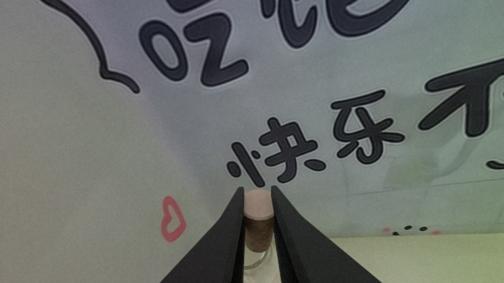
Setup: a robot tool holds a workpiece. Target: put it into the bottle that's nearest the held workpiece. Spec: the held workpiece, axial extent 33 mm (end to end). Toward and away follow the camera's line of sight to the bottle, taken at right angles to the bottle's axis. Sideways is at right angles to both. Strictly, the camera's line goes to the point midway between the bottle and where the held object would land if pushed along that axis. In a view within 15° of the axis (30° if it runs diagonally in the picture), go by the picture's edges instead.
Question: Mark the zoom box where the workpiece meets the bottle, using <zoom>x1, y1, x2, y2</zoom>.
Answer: <zoom>200, 160, 320, 280</zoom>
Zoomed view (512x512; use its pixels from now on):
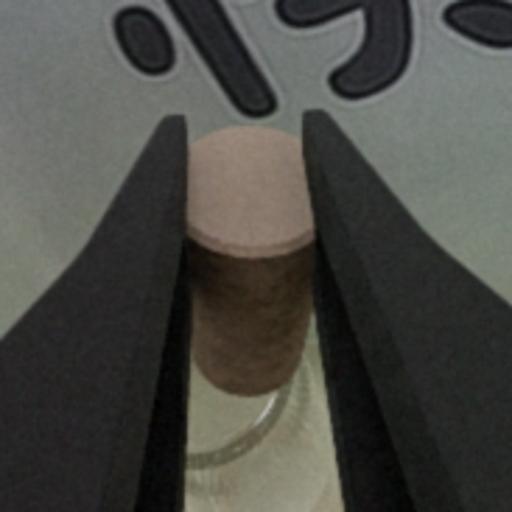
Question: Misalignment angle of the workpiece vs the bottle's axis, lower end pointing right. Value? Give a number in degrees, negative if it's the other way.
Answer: -18
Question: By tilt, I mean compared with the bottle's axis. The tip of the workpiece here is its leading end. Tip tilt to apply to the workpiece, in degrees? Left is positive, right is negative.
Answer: -18°
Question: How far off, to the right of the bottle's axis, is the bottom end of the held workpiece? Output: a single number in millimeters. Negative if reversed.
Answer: 6.6
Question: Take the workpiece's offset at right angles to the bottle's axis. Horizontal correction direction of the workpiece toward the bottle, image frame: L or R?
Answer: L
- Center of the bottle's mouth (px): (204, 363)
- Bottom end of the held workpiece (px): (246, 345)
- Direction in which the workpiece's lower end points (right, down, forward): [0.00, 0.89, 0.46]
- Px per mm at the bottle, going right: 6.8
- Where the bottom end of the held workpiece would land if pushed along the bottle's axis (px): (251, 354)
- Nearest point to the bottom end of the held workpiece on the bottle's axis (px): (199, 355)
